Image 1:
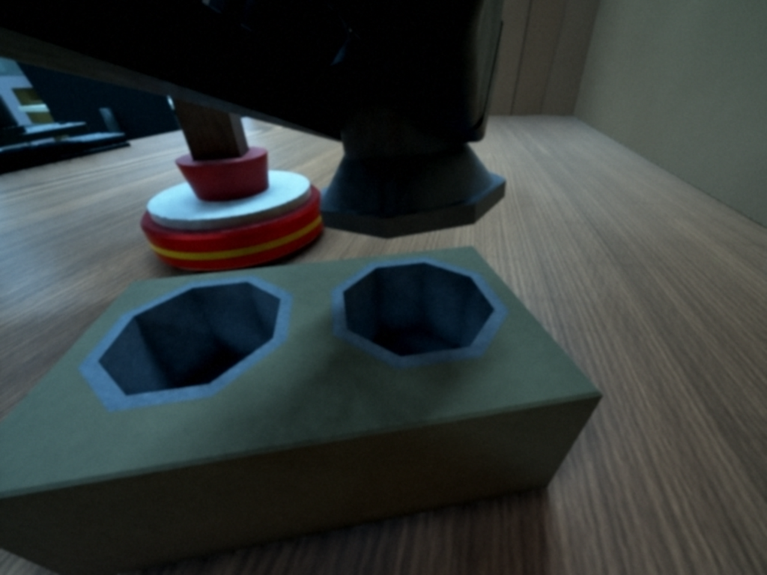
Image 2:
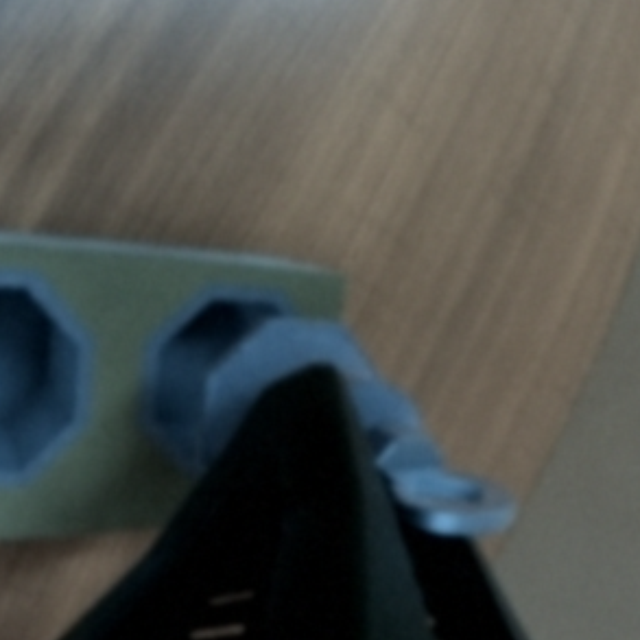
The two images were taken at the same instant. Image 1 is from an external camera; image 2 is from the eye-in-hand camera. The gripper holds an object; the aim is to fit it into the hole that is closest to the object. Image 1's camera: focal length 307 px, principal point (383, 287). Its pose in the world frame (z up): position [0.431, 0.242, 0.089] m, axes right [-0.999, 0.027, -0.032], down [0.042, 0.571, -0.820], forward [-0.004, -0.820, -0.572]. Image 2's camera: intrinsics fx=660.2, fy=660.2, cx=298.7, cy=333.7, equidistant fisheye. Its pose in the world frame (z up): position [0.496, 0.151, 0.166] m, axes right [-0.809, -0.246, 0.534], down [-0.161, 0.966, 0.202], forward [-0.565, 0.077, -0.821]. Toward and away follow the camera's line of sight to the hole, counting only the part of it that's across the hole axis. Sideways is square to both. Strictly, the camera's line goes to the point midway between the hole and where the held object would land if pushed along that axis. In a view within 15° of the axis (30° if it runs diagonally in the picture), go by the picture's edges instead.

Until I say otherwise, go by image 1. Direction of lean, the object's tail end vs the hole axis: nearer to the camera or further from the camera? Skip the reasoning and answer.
Further
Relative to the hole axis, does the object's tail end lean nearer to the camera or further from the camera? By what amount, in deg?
Further, 2°
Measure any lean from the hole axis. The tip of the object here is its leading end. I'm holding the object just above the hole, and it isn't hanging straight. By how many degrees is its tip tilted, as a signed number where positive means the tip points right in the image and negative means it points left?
5°
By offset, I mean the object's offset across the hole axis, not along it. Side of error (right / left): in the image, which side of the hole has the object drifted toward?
Left
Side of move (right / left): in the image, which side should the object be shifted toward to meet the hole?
Right
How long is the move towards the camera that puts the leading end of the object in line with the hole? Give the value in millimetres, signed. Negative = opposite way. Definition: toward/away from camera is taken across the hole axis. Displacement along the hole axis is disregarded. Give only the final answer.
0.3
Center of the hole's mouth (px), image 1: (414, 300)
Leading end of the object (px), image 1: (407, 202)
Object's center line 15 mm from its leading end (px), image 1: (401, 126)
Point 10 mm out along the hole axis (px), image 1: (415, 268)
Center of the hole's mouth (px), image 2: (233, 383)
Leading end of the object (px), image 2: (288, 416)
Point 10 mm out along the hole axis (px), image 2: (255, 396)
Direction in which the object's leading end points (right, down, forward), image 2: [-0.48, -0.14, 0.87]
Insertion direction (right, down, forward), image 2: [-0.53, -0.20, 0.82]
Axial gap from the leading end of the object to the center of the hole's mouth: 26.8 mm
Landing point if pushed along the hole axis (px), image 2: (225, 379)
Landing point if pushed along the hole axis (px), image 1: (406, 299)
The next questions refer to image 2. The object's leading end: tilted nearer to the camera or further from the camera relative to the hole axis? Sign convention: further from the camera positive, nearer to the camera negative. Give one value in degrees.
5
